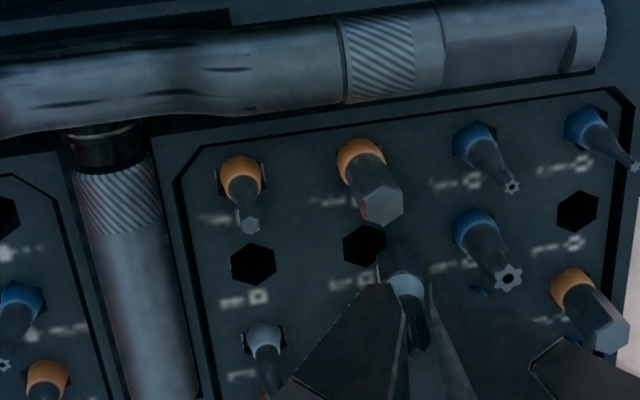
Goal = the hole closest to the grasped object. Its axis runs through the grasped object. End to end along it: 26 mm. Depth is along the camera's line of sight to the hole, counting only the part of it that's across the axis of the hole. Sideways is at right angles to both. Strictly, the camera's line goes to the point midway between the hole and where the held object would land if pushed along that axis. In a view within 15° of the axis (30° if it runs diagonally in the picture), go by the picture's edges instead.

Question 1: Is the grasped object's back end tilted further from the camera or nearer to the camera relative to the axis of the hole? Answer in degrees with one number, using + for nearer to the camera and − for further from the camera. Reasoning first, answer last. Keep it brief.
If it were straight, the grasped object would be seen about 36° from end-on
It's seen about 27° from end-on
Its back end leans 36 - 27 = 9° nearer to the camera, so its leading end points further from the camera
So: 9
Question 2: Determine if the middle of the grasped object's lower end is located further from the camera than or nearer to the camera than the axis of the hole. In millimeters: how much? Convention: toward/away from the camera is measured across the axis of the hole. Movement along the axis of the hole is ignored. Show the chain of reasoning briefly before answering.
Leading end at (396, 262), hole at (365, 246)
Gap along the axis ≈ 2.7 mm
Pushed straight in, it lands at (391, 253)
Its miss has a component of 17.6 px further from the camera
Scale that way ≈ 5.16 px/mm
Offset = 17.6 / 5.16 = 3.4 mm
So: 3.4 mm further
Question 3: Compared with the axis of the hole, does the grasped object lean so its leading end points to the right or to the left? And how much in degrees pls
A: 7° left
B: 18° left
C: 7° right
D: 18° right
C
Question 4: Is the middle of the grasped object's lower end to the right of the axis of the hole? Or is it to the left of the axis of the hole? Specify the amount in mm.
3.4 mm right
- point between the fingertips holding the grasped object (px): (408, 326)
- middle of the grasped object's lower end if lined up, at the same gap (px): (369, 255)
